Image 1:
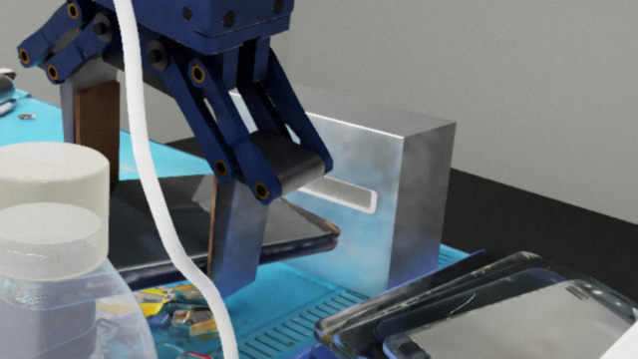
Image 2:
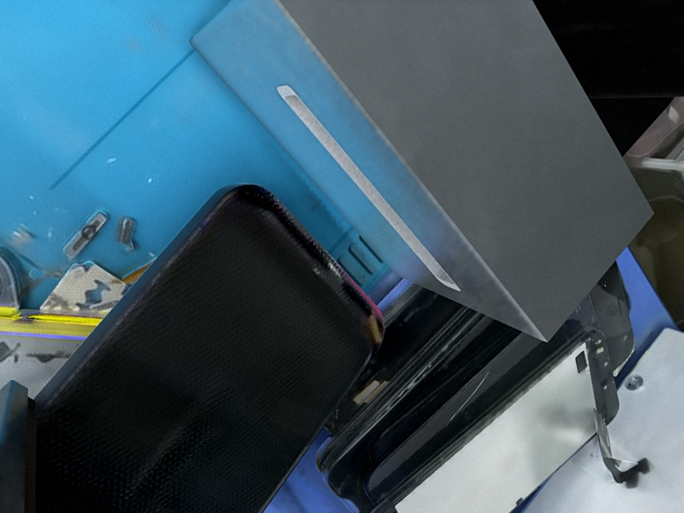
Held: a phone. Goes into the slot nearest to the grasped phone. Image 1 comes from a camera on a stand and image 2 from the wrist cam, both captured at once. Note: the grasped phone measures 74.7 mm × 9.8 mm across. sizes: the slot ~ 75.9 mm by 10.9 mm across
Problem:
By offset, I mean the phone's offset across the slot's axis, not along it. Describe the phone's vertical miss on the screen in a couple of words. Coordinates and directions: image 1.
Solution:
Too far down
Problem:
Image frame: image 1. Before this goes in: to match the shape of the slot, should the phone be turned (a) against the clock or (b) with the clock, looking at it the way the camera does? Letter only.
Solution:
a
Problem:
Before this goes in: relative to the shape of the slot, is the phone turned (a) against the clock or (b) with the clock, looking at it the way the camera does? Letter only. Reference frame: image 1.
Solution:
b
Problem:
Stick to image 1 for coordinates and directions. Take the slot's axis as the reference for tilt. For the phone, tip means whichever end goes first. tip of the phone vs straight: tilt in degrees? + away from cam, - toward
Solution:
+5°
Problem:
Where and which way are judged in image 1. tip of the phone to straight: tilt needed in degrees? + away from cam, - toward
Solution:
-5°
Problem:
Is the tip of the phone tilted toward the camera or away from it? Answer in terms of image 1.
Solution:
away
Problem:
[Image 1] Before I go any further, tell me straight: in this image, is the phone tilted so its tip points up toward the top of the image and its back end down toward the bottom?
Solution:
No
